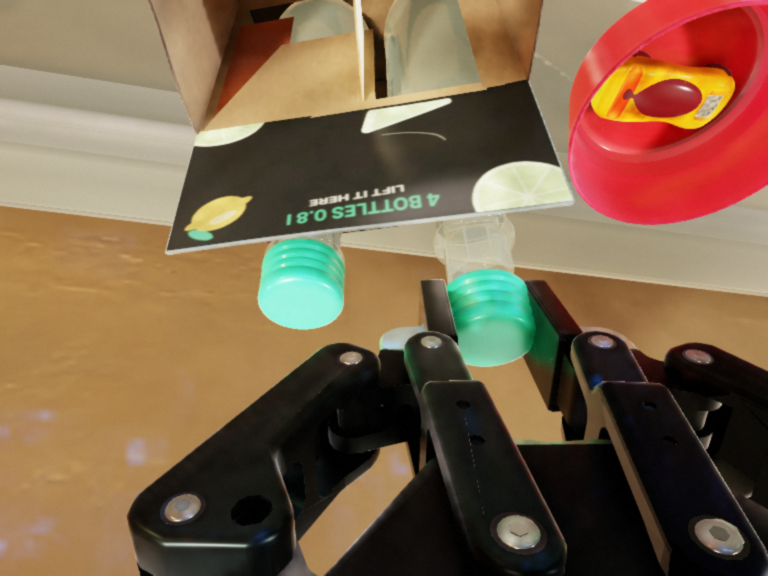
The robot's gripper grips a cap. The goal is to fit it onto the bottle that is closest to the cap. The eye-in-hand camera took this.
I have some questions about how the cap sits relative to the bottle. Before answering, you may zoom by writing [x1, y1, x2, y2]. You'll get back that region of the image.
[420, 200, 570, 350]
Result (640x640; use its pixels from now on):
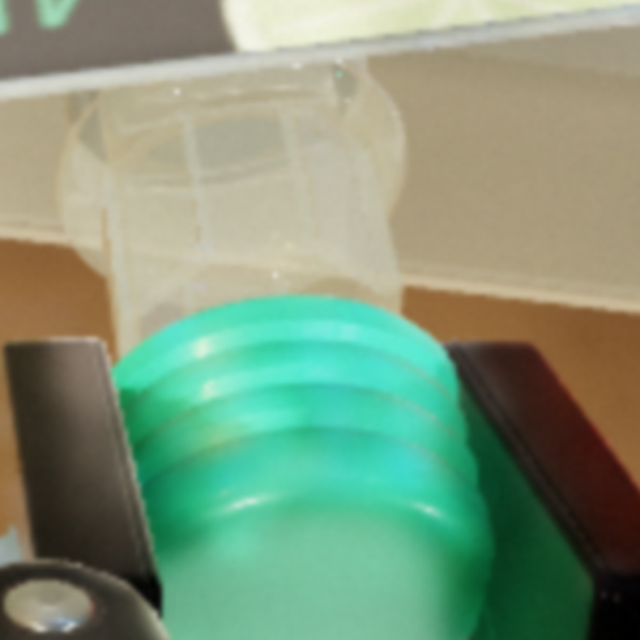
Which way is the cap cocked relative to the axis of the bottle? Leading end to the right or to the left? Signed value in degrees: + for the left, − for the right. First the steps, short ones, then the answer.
Leading end at (270, 413)
10 mm back along its center line: (288, 528)
If it were straight, that would be at (291, 529)
The difference has a component of 2.2 px to the left
At about 15.27 px/mm, that's 2.2 / 15.27 = 0.1 mm
Its rear end leans asin(0.1 / 10) = 1° that way, so its leading end points to the right
Answer: -1
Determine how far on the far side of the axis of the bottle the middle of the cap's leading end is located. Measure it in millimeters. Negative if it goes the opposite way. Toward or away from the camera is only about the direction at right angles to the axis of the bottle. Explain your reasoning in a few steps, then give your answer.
Leading end at (270, 413), bottle at (259, 339)
Gap along the axis ≈ 3.8 mm
Pushed straight on, it lands at (262, 371)
Its miss has a component of 31.4 px further from the camera
Scale that way ≈ 9.17 px/mm
Offset = 31.4 / 9.17 = 3.4 mm
Answer: 3.4
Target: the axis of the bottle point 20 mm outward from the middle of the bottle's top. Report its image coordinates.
(302, 576)
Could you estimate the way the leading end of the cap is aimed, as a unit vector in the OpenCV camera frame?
[-0.01, -0.76, 0.65]
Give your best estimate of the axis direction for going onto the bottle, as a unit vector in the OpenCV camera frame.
[-0.03, -0.76, 0.65]
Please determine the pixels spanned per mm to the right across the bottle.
14.7
